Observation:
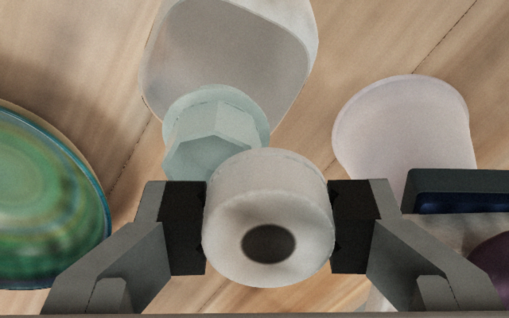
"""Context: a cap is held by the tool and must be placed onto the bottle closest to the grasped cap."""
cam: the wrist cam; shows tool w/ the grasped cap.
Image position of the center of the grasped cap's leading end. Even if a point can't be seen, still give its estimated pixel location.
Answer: (266, 196)

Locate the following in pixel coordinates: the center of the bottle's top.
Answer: (211, 170)

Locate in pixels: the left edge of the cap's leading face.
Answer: (206, 193)

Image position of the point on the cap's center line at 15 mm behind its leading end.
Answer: (268, 237)

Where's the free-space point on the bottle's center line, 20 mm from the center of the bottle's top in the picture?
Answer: (204, 227)

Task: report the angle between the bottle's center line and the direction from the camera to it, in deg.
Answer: 40.8°

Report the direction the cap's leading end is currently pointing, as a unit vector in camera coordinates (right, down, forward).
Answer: [0.00, -0.57, 0.82]

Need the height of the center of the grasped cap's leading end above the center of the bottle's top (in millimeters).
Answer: 4 mm

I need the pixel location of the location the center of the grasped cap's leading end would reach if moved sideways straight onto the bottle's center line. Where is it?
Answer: (210, 181)

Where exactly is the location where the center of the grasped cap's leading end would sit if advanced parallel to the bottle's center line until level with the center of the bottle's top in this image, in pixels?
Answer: (266, 185)

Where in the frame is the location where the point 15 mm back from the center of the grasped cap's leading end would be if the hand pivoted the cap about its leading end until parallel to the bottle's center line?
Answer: (267, 240)

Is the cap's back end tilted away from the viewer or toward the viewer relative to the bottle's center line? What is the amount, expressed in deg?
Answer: Toward, 4.4°

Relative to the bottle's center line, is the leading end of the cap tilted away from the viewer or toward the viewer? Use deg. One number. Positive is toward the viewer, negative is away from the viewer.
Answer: -4.4

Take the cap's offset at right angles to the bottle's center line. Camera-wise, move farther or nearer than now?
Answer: Nearer

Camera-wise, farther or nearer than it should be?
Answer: Farther

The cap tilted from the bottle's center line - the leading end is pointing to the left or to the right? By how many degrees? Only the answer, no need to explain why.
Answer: Left, 0.6°

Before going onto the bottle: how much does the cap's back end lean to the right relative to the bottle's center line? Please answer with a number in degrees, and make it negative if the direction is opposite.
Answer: 0.6
